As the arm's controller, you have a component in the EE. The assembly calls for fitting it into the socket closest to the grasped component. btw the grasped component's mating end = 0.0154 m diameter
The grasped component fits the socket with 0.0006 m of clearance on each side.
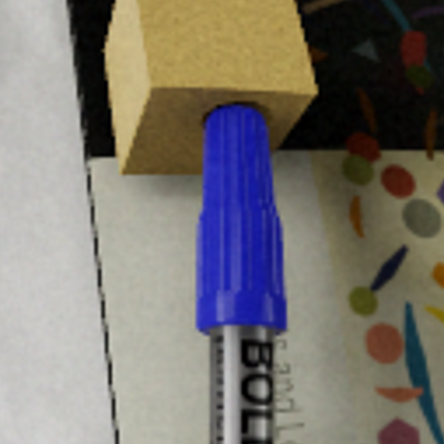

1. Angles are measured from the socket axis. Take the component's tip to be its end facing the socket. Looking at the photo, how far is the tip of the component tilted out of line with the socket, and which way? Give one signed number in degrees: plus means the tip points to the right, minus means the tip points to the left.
7°
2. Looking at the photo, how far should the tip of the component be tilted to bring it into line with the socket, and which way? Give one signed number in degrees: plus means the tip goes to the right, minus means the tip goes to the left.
-7°
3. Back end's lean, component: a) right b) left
b
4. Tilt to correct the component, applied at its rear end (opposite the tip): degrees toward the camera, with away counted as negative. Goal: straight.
3°
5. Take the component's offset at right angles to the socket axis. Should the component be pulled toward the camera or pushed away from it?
pushed
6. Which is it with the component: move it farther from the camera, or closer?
Move it farther from the camera, 4.0 mm.
